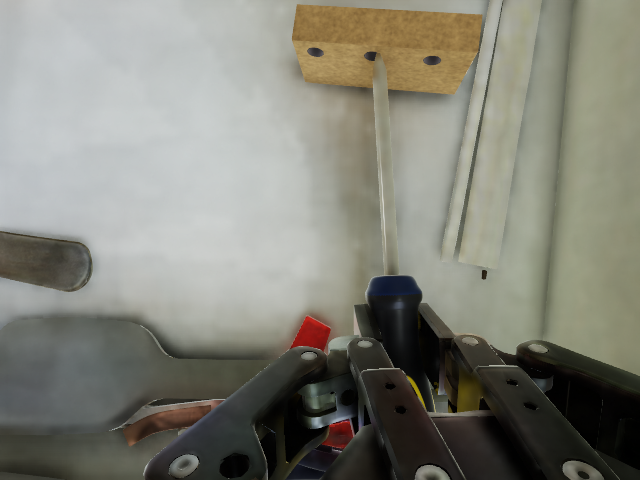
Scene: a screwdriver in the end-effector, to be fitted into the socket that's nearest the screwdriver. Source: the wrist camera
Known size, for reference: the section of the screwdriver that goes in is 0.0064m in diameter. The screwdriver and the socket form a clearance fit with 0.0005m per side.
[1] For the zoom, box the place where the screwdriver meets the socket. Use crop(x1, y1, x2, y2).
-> crop(320, 20, 430, 130)
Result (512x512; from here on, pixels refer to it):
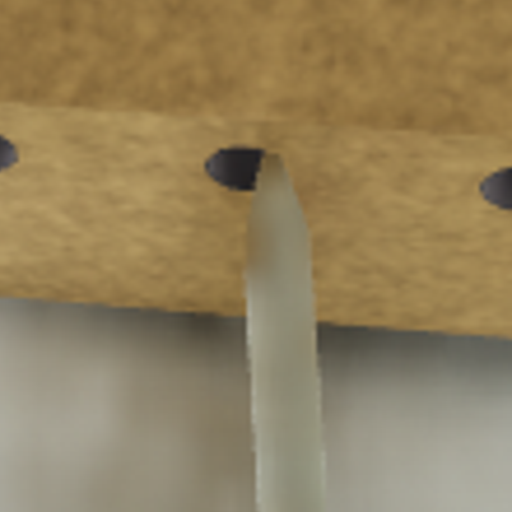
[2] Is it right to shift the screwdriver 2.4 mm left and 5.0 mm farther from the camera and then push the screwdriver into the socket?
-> No. Tilt the screwdriver's rear end 11° left and 3° farther from the camera, pivoting on its leading end. Then make that move, and push it straight in.
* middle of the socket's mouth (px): (245, 169)
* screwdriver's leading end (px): (271, 159)
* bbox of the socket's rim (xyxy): [208, 148, 281, 189]
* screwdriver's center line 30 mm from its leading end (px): (290, 453)
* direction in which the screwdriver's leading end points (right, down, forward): [-0.05, -0.99, 0.11]
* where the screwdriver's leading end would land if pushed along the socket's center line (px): (273, 143)
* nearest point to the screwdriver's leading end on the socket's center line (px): (243, 184)
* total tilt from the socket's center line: 11°
